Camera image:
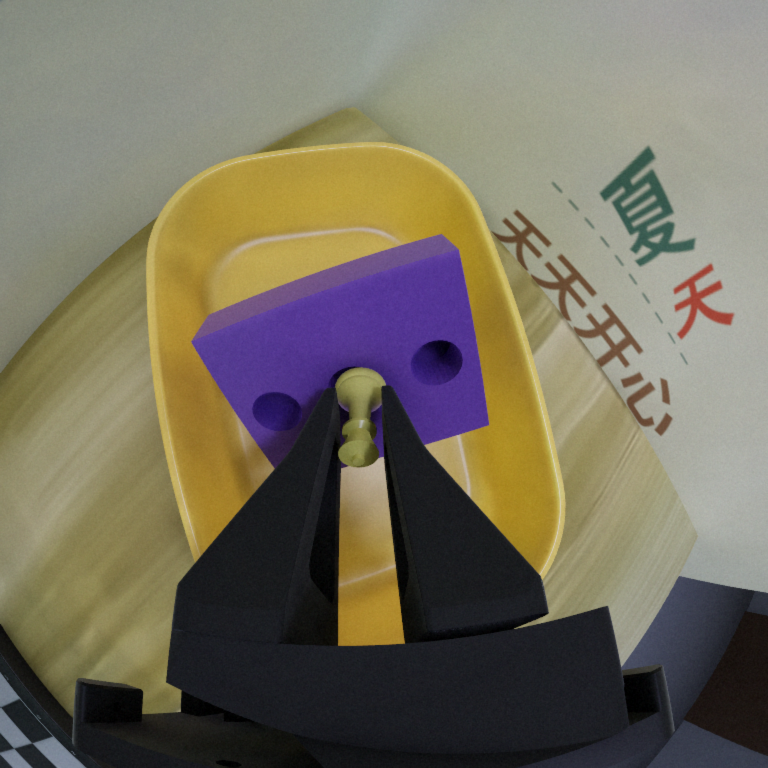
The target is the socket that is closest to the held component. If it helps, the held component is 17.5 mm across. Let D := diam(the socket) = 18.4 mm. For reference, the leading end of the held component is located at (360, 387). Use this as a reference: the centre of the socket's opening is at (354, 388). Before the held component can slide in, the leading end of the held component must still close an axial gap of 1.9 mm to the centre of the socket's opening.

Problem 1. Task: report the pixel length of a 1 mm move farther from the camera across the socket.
2.3
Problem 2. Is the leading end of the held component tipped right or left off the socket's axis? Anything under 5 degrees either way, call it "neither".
neither
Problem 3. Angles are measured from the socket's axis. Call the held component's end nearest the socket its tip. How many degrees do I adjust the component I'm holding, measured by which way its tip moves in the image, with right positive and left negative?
-3.5°
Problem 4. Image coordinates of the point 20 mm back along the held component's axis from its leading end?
(360, 427)
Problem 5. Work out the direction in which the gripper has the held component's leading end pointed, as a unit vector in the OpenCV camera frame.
[-0.05, -0.59, 0.81]
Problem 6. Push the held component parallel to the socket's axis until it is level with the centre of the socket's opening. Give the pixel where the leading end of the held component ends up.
(360, 384)
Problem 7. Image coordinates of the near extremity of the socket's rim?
(352, 366)
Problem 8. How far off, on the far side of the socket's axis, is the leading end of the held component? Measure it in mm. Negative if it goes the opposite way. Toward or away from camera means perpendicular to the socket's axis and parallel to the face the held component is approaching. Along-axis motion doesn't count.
-2
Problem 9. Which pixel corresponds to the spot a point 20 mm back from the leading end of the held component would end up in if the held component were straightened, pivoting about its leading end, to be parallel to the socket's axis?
(364, 426)
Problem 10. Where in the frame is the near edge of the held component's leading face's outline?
(358, 366)
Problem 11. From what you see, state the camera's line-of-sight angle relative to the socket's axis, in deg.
36.1
